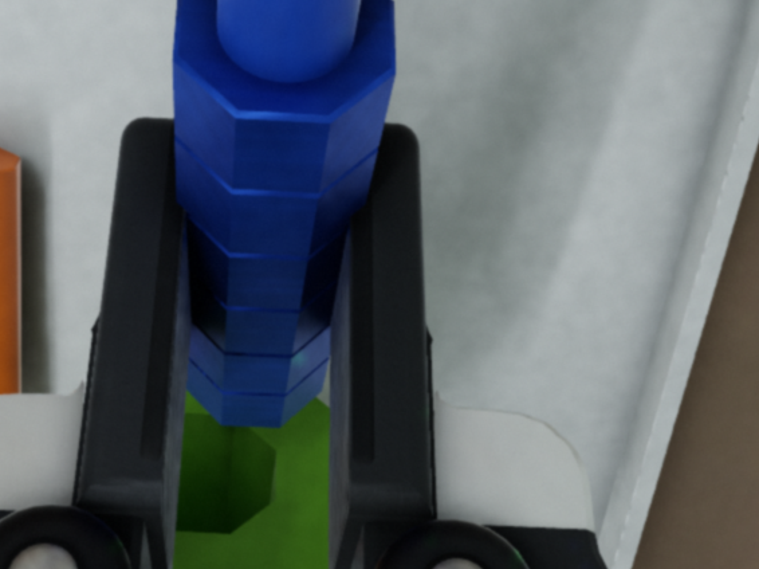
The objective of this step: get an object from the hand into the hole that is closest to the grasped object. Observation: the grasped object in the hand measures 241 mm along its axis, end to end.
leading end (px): [252, 363]
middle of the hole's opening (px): [202, 470]
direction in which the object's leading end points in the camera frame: [-0.07, 0.46, 0.89]
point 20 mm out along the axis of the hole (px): [209, 364]
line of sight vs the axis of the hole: 38°
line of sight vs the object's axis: 24°
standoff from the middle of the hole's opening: 2.07 cm
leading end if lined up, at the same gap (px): [209, 359]
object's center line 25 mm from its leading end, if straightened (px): [269, 196]
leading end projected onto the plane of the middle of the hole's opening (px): [241, 473]
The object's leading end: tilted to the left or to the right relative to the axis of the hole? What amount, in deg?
1° right
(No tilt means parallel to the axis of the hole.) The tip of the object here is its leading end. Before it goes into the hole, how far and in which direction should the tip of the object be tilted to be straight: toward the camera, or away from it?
19° toward the camera
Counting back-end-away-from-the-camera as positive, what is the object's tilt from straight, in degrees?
-19 degrees
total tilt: 19°
